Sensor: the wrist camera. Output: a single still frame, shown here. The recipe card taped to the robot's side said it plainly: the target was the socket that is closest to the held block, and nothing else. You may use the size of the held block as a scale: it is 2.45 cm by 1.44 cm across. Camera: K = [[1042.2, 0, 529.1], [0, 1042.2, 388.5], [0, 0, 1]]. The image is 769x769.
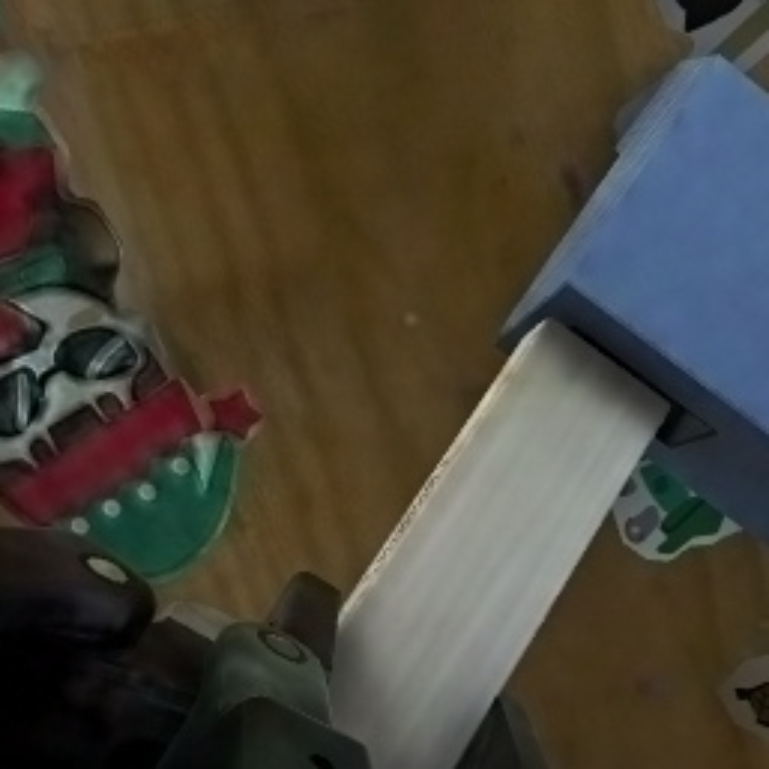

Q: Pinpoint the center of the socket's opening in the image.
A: (625, 390)
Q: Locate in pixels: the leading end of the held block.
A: (597, 368)
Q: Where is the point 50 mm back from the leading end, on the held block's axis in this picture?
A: (428, 634)
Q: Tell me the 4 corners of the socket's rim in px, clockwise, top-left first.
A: (542, 353), (578, 329), (713, 430), (666, 444)
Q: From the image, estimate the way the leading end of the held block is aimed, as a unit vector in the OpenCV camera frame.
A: [0.52, -0.79, 0.31]
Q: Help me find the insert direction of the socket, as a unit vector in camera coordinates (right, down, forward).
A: [0.52, -0.79, 0.32]
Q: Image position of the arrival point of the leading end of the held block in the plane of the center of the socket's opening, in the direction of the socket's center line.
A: (600, 362)
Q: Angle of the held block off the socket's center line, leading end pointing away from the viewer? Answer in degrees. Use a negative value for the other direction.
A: -1
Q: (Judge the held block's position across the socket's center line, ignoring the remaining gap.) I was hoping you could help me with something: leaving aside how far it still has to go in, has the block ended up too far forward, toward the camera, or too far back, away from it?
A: forward
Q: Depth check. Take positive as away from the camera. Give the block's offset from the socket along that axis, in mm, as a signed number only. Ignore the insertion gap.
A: -5
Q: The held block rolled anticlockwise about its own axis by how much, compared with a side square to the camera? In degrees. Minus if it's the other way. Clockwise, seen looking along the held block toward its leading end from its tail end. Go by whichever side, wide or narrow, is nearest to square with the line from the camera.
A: -10
